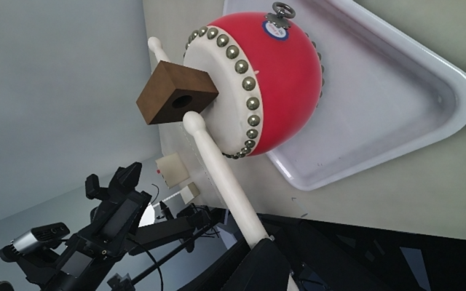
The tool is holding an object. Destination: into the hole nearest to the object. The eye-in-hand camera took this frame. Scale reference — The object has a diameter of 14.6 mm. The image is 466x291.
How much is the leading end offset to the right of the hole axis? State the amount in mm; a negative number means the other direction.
0.0

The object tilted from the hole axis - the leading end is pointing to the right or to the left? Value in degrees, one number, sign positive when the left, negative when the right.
1

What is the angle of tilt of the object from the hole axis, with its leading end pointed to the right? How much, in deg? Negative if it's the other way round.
-1

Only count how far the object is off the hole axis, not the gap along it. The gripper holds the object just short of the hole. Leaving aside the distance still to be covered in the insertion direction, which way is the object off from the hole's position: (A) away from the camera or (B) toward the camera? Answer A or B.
A

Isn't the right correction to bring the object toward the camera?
Yes
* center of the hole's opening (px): x=182, y=102
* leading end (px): x=188, y=112
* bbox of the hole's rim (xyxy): [171, 95, 192, 108]
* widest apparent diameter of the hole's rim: 22 px
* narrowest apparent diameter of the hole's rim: 10 px
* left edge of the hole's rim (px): x=172, y=106
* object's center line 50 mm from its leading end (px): x=221, y=173
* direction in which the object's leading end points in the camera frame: [-0.49, -0.86, 0.11]
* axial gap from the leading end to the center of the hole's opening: 6.5 mm
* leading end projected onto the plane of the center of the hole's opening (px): x=183, y=104
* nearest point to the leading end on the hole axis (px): x=186, y=109
